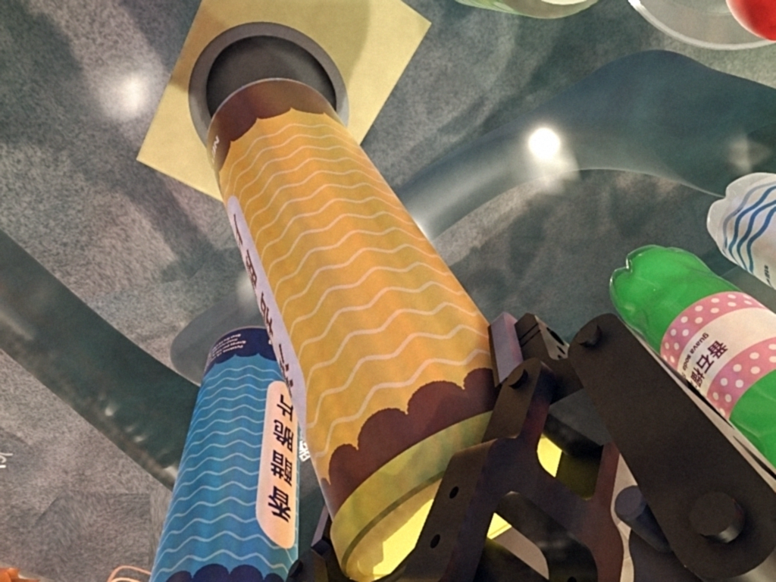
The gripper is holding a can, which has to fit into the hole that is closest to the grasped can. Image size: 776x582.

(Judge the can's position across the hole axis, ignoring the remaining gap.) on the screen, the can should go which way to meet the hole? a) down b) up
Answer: b
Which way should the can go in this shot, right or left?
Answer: It should go left.
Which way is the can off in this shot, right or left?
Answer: It's off to the right.
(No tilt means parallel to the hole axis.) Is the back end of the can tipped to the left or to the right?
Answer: right
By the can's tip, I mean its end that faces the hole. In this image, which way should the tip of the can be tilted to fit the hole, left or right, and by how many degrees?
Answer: Right, 16 degrees
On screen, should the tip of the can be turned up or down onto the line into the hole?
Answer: down
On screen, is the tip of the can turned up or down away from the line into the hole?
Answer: up
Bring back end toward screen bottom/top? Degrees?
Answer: Toward screen top, 14°
